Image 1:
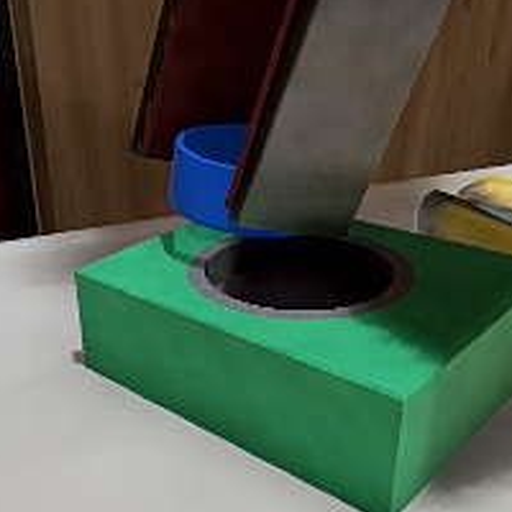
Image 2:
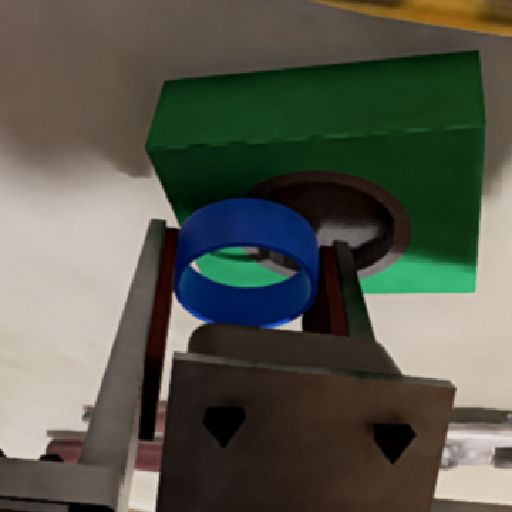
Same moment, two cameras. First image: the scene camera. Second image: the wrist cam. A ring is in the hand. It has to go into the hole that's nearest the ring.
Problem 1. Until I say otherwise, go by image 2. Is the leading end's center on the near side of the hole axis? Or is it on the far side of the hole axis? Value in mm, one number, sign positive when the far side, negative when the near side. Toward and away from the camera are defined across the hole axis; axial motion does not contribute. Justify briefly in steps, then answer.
Image 2: leading end at (246,247), hole at (320,232)
Image 1: leading end at (249,204), hole at (297,268)
Let g be the gap along the axis, d the offset away from image 2's camera, and s the offset to the right in image 2
s ≈ -16.6 mm
In image 2 it looks 5.0 mm out along the axis: 0.78 g + 0.63 d + 0.04 s = 5.0
In image 1 it looks 12.8 mm out along the axis: 0.92 g - 0.27 d - 0.3 s = 12.8
Solving: g = 8.2 mm, d = -1.1 mm
So: -1.1
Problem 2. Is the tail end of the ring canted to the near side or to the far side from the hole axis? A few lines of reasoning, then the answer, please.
Leading end at (246,247)
10 mm back along its center line: (245,282)
If it were straight, that would be at (240,283)
The difference has a component of 1.7 px to the near side
At about 2.53 px/mm, that's 1.7 / 2.53 = 0.7 mm
Its tail end leans asin(0.7 / 10) = 4° that way, so its leading end points to the far side
So: Near side
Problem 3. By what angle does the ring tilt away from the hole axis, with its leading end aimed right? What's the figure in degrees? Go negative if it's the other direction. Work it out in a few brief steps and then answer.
Leading end at (246,247)
10 mm back along its center line: (245,282)
If it were straight, that would be at (240,283)
The difference has a component of 4.5 px right
At about 4.49 px/mm, that's 4.5 / 4.49 = 1.0 mm
Its tail end leans asin(1.0 / 10) = 6° that way, so its leading end points left
So: -6
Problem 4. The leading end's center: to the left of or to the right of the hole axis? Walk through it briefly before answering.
Leading end at (246,247), hole at (320,232)
Gap along the axis ≈ 8.2 mm
Pushed straight in, it lands at (250,220)
Its miss has a component of 70.1 px left
Scale that way ≈ 4.22 px/mm
Offset = 70.1 / 4.22 = 16.6 mm
So: Left
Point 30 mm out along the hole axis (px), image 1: (303,107)
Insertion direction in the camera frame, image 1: [0.06, 0.89, 0.45]
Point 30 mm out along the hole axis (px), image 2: (310,341)
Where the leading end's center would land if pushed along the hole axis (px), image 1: (248,241)
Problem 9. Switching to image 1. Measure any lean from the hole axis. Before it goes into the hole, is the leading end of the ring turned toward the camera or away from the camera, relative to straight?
away
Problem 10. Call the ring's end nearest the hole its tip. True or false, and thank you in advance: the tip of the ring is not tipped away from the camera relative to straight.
False
